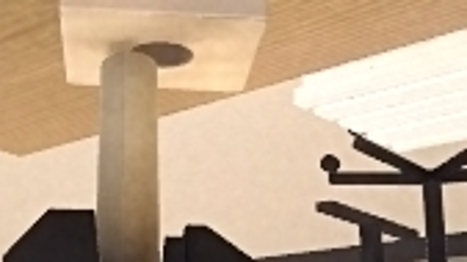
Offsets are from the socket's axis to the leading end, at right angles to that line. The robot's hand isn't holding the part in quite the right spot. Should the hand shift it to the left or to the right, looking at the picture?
It should shift it to the right.
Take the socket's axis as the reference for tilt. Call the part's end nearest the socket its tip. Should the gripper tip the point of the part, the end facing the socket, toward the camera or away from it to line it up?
Toward the camera
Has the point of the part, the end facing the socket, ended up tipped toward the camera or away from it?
Away from it
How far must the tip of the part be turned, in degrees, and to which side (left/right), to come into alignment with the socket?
2 degrees, right
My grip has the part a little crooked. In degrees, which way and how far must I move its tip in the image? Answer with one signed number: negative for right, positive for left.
-2°
